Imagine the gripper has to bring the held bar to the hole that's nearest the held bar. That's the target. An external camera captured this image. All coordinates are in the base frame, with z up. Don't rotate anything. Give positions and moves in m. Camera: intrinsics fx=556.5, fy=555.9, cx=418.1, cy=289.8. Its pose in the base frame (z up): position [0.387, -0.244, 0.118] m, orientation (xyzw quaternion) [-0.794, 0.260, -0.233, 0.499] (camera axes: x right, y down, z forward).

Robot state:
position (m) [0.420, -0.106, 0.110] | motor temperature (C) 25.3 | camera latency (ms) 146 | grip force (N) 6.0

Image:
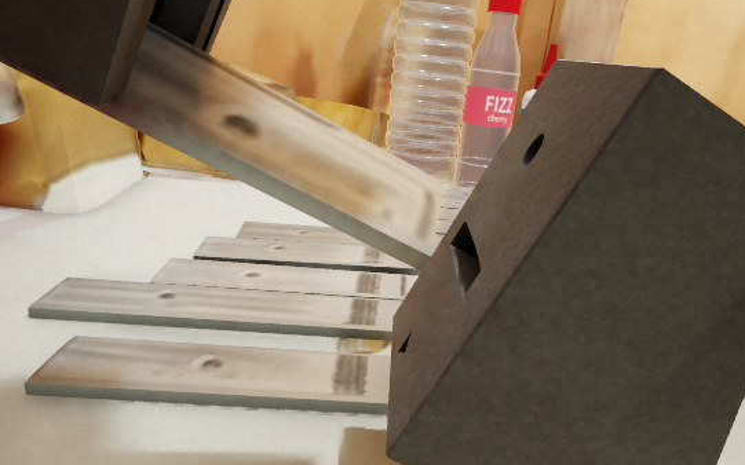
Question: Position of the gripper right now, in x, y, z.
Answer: [0.420, -0.106, 0.110]
